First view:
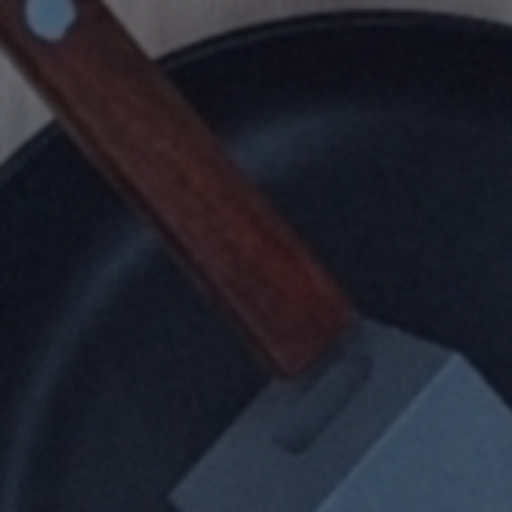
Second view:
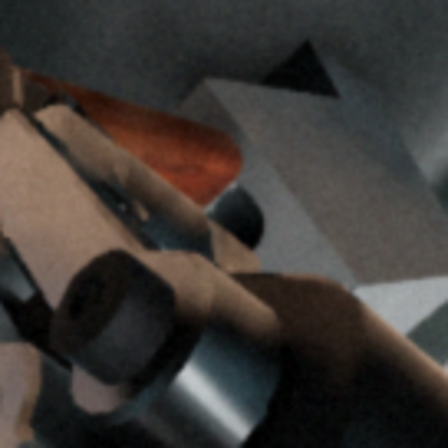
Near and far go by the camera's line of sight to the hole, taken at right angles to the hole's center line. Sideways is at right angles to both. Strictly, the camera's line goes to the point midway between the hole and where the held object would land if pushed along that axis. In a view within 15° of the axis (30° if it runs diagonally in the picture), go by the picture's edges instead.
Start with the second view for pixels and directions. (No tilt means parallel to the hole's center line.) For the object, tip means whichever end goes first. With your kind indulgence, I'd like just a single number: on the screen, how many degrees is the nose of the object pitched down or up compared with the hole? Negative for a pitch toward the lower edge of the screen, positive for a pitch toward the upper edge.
-6°
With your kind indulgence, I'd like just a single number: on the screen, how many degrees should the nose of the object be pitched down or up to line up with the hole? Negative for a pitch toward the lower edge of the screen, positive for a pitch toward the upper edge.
+6°
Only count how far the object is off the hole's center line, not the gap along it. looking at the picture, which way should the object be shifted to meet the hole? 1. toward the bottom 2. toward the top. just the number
1
